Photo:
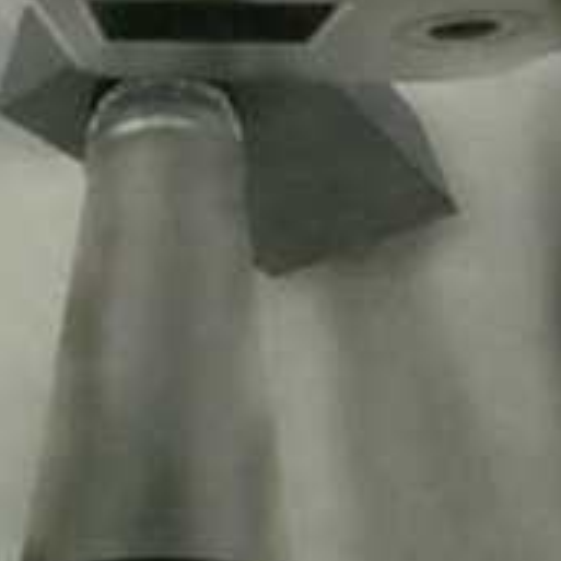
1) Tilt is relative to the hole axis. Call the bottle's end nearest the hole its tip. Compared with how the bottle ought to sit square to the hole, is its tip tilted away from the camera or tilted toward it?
Away from the camera

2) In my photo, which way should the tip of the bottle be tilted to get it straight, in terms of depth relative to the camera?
Toward the camera
